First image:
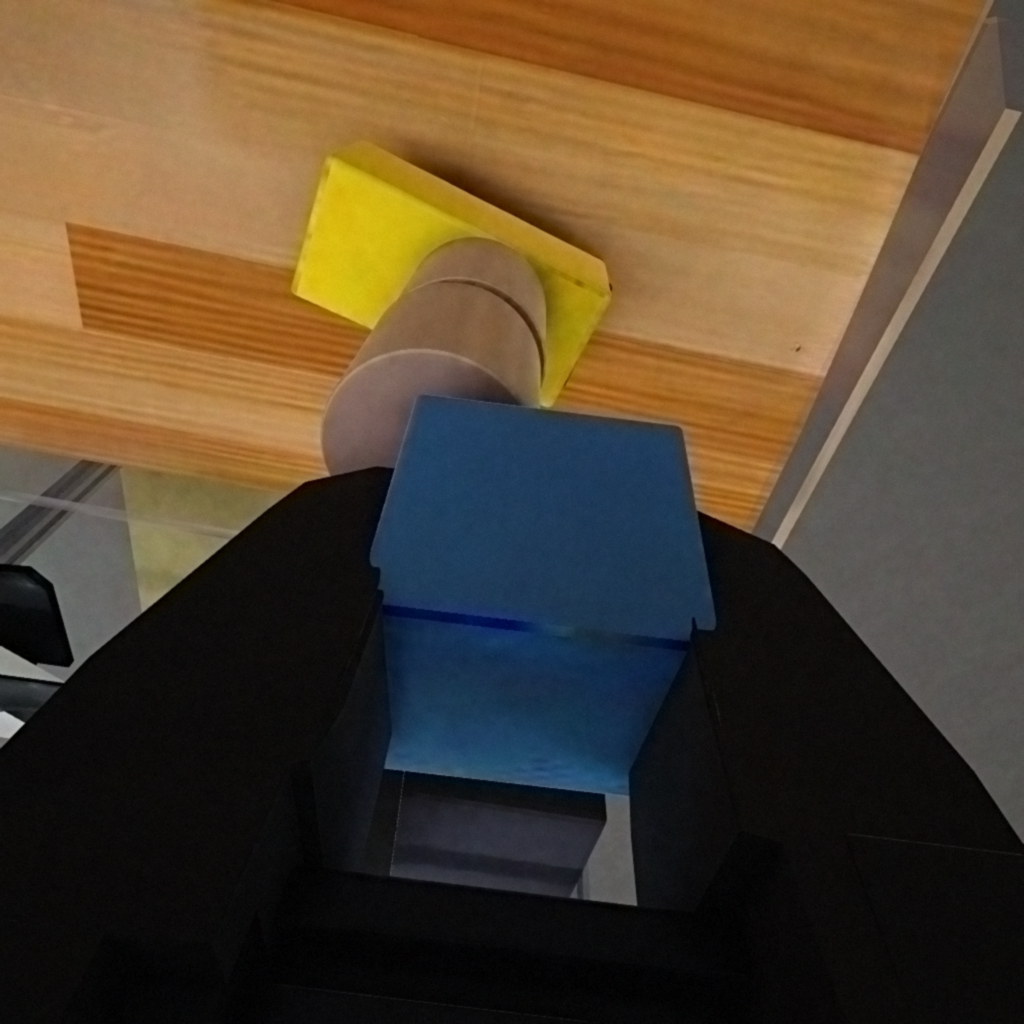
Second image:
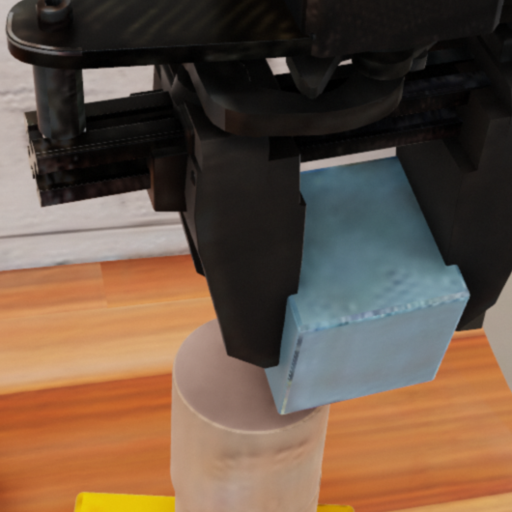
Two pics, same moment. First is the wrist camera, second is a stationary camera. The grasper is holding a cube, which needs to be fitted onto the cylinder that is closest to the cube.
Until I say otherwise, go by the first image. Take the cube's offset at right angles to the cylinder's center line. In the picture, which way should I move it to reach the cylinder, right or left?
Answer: left

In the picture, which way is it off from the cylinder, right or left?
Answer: right

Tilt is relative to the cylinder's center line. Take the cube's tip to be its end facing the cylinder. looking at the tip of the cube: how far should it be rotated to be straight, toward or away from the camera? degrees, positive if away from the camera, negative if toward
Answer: +11°

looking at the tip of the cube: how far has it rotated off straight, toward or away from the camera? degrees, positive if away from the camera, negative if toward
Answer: -11°
